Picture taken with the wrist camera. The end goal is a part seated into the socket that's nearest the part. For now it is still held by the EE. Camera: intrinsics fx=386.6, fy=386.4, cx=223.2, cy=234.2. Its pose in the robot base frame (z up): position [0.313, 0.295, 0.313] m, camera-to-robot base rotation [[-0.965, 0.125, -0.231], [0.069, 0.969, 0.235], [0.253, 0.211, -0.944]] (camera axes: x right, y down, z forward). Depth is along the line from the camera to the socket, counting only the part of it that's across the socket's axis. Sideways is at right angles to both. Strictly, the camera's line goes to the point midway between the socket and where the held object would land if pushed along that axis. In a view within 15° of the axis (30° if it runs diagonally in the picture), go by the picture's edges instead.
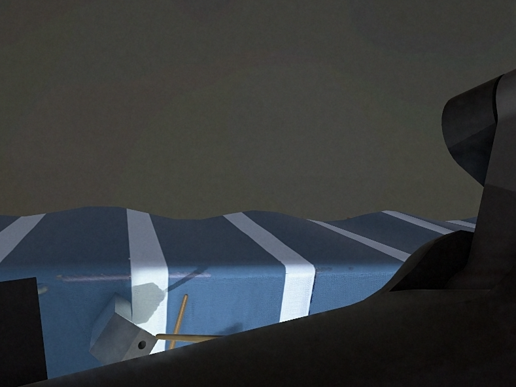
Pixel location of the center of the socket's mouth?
(142, 345)

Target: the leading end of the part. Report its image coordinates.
(156, 336)

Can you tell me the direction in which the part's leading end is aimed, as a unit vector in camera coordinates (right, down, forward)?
[-0.70, 0.15, 0.70]

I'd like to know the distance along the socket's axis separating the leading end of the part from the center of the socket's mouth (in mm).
1

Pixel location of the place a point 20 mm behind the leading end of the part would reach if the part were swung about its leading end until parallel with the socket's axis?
(173, 347)

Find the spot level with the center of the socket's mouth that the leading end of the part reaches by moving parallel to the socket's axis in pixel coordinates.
(156, 336)

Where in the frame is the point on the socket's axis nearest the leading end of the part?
(142, 345)

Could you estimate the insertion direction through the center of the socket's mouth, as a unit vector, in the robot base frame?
[0.45, -0.01, -0.89]

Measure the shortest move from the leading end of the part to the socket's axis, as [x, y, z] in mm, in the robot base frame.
[9.8, 1.9, 4.9]

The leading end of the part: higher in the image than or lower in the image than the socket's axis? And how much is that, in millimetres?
10 mm higher

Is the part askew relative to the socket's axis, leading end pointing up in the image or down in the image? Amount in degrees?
15° down

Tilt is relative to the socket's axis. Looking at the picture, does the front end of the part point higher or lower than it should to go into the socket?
lower

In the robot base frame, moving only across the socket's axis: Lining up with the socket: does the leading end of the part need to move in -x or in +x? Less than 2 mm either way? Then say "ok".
+x

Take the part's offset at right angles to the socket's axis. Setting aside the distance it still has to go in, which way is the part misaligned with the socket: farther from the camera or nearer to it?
Farther

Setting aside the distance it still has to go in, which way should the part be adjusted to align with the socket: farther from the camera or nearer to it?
Nearer
